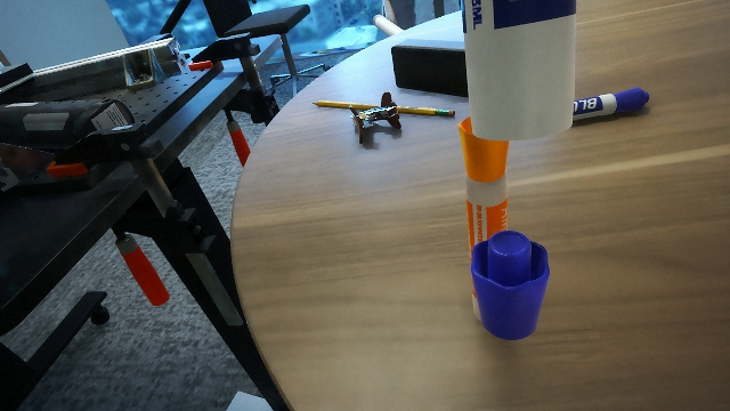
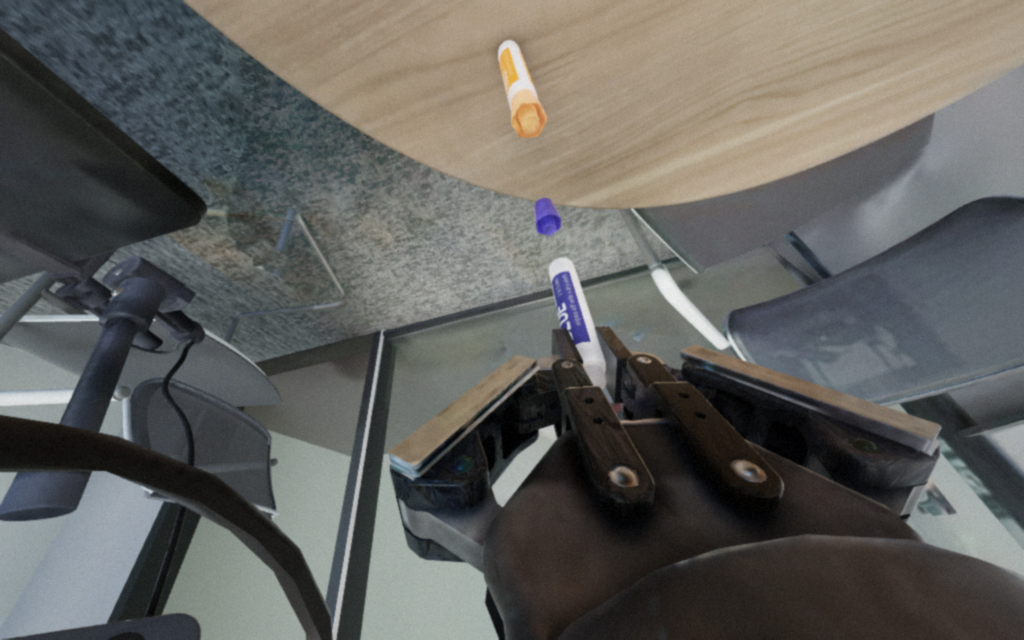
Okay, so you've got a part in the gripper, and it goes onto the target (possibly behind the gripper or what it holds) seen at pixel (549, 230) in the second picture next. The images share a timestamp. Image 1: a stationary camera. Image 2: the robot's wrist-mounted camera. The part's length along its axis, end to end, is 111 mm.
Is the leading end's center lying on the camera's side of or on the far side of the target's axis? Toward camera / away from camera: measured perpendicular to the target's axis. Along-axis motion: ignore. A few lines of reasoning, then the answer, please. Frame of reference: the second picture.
The second picture: leading end at (561, 268), target at (549, 230)
The first picture: leading end at (520, 127), target at (509, 242)
Let g be the gap along the axis, d the offset away from the second picture's camera, and s the offset to the right in the second picture
s ≈ 0.5 mm
In the second picture it looks 26.4 mm out along the axis: 0.64 g + 0.76 d = 26.4
In the first picture it looks 20.9 mm out along the axis: 0.73 g - 0.67 d + 0.13 s = 20.9
Solving: g = 34.1 mm, d = 6.0 mm
Answer: far side

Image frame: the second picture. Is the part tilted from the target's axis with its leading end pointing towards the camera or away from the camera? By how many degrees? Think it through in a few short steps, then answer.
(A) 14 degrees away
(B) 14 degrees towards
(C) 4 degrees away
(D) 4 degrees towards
If it were straight, the part would be seen about 47° from end-on
It's seen about 33° from end-on
Its rear end leans 47 - 33 = 14° towards the camera, so its leading end points away from the camera
Answer: A
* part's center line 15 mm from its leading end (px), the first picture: (517, 40)
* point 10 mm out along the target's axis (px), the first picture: (509, 210)
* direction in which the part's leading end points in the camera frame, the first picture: [0.17, 0.91, 0.37]
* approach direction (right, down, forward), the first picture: [0.20, 0.79, 0.59]
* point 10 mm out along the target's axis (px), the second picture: (552, 239)
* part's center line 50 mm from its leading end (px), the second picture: (574, 315)
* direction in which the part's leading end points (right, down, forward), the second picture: [-0.03, -0.65, 0.76]
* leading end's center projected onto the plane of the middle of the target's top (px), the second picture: (552, 236)
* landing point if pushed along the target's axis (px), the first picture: (516, 260)

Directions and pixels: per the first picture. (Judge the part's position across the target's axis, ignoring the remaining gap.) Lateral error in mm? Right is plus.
1.8 mm
